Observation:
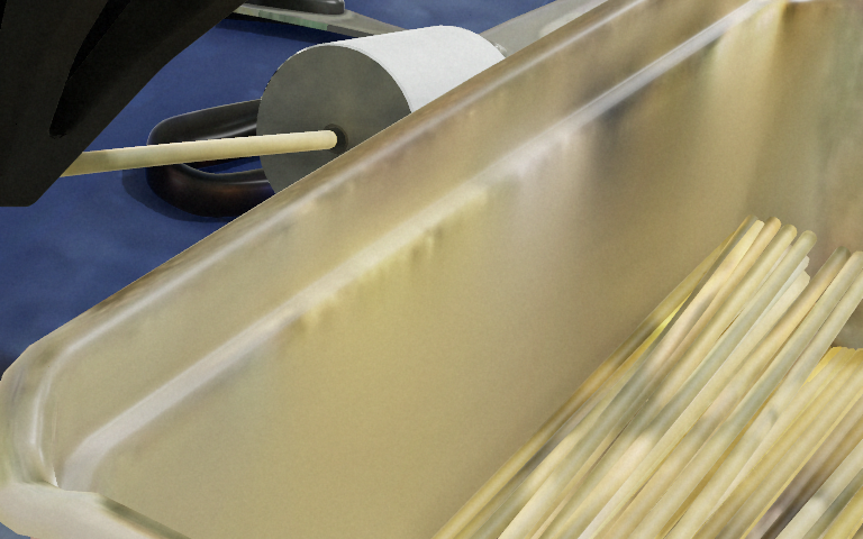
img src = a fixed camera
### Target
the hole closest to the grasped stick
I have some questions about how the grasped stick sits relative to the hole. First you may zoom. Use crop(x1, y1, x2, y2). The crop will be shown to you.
crop(250, 90, 370, 210)
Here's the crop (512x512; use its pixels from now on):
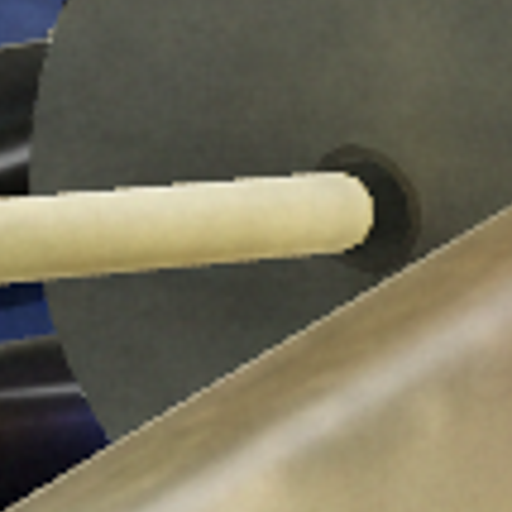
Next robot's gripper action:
Swing the grasped stick's back end 3.4 deg toward the bottom of the picture and 2.5 deg further from the camera, pivoting on its leading end. Then push it straight in.
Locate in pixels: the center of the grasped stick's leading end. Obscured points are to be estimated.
(339, 211)
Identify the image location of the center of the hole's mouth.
(363, 209)
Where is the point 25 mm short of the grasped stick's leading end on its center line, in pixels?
(71, 240)
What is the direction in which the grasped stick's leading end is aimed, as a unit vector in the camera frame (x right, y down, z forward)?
[0.46, -0.11, 0.88]
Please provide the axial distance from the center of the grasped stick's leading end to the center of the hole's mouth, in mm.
2.6 mm
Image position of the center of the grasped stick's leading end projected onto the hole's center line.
(335, 216)
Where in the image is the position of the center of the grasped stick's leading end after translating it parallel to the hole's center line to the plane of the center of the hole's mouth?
(367, 205)
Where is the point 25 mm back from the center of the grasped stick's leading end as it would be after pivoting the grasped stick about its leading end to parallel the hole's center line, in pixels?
(58, 276)
